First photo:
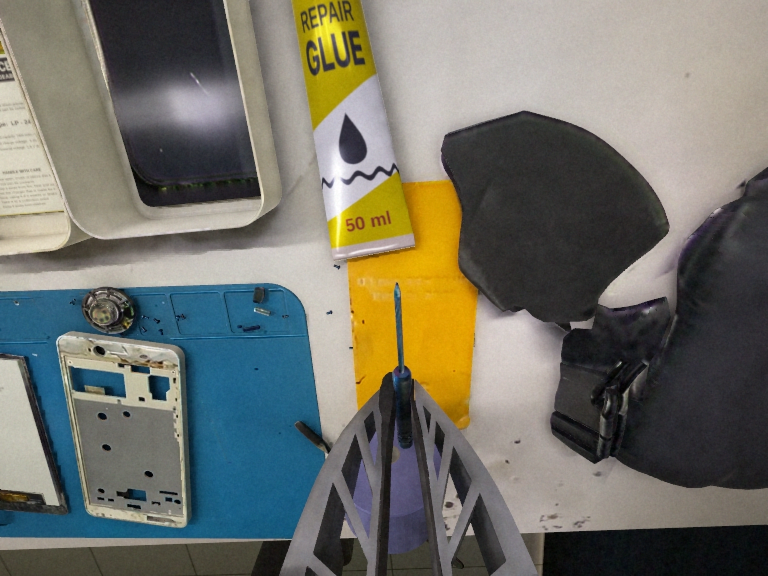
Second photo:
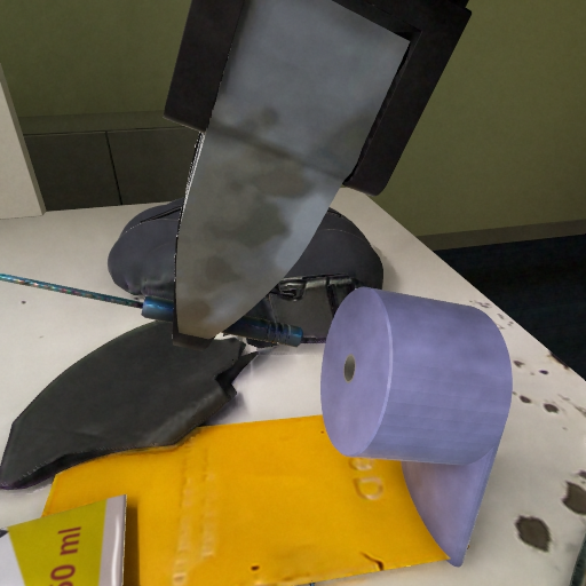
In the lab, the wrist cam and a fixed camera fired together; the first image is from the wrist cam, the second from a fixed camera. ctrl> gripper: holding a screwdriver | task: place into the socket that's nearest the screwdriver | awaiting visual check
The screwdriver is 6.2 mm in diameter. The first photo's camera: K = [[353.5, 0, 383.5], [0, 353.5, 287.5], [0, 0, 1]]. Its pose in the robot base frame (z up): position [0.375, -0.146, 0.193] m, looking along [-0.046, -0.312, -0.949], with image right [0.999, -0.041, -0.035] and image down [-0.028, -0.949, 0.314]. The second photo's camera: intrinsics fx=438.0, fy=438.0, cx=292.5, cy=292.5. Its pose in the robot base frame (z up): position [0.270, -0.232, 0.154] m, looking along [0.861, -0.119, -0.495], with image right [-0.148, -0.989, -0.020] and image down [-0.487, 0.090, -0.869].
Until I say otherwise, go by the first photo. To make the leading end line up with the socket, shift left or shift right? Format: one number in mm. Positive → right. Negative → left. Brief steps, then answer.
Leading end at (405, 441), socket at (389, 454)
Gap along the axis ≈ 15.4 mm
Pushed straight in, it lands at (406, 462)
Its miss has a component of 15.9 px right
Scale that way ≈ 2.33 px/mm
Offset = 15.9 / 2.33 = 6.8 mm
=> -6.8
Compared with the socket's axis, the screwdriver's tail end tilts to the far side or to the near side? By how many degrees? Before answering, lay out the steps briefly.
Leading end at (405, 441)
50 mm back along its center line: (401, 361)
If it were straight, that would be at (403, 352)
The difference has a component of 8.5 px to the near side
At about 2.33 px/mm, that's 8.5 / 2.33 = 3.6 mm
Its tail end leans asin(3.6 / 50) = 4° that way, so its leading end points to the far side
=> 4° to the near side
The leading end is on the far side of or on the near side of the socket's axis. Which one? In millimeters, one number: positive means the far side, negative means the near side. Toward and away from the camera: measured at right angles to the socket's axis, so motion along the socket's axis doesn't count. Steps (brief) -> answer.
The first photo: leading end at (405, 441), socket at (389, 454)
The second photo: leading end at (299, 337), socket at (349, 368)
Let g be the gap along the axis, d the offset away from the first photo's camera, and s the offset to the right in the first photo
s ≈ 6.8 mm
In the first photo it looks 4.0 mm out along the axis: 0.5 g + 0.87 d - 0.03 s = 4.0
In the second photo it looks 15.4 mm out along the axis: 0.92 g + 0.22 d + 0.33 s = 15.4
Solving: g = 15.2 mm, d = -3.9 mm
=> -3.9
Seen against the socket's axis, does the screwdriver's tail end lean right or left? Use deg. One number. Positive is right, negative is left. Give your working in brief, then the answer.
Leading end at (405, 441)
50 mm back along its center line: (401, 361)
If it were straight, that would be at (403, 352)
The difference has a component of 2.9 px left
At about 3.18 px/mm, that's 2.9 / 3.18 = 0.9 mm
Its tail end leans asin(0.9 / 50) = 1° that way, so its leading end points right
=> -1
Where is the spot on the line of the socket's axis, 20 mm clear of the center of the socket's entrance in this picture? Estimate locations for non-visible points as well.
(387, 426)
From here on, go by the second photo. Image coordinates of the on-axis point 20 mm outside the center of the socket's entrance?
(284, 360)
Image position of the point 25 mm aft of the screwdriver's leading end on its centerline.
(217, 320)
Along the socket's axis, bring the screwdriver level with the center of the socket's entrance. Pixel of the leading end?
(347, 344)
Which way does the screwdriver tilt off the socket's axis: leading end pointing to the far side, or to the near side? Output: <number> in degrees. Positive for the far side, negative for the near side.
3
